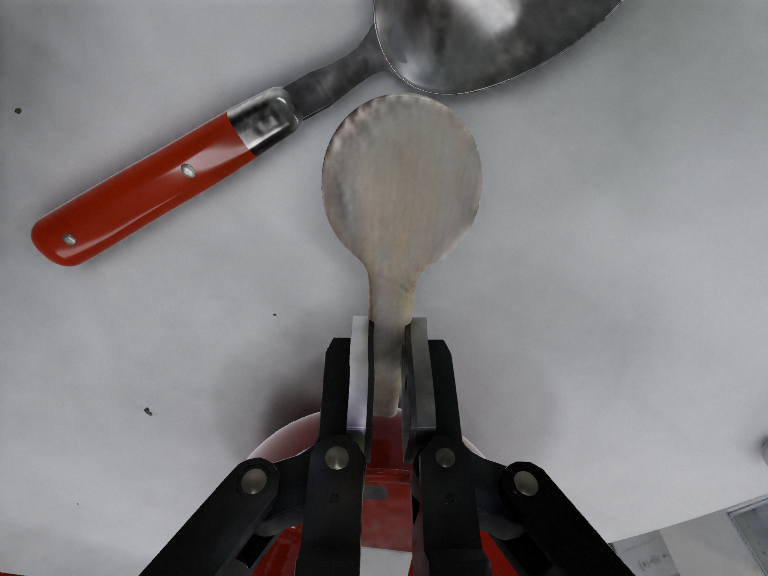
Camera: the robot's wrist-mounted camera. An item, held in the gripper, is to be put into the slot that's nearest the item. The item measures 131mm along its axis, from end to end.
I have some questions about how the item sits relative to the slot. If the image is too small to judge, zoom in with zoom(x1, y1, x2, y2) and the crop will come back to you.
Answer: zoom(240, 270, 500, 530)
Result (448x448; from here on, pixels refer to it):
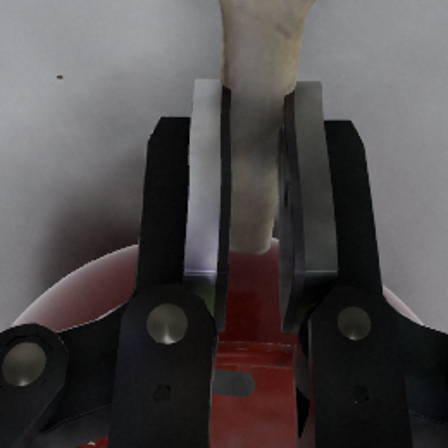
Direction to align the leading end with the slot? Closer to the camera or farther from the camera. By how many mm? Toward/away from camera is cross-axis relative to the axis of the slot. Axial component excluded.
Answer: closer, 9.2 mm
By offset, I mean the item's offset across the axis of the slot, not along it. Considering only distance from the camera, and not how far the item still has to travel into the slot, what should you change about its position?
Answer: Move it closer to the camera
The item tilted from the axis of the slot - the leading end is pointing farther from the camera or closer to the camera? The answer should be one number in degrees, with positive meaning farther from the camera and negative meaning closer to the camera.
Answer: 13
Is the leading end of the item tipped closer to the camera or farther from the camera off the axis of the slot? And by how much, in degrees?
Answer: farther, 13 degrees
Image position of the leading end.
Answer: (240, 243)
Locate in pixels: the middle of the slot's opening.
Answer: (226, 382)
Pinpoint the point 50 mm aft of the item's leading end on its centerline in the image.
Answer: (252, 124)
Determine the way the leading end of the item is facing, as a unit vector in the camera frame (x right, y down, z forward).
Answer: [-0.05, 0.64, 0.77]
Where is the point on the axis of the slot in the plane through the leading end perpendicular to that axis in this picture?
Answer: (235, 277)
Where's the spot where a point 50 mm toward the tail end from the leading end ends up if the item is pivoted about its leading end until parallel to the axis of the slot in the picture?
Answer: (255, 80)
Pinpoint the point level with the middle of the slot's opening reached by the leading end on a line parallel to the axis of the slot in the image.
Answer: (230, 349)
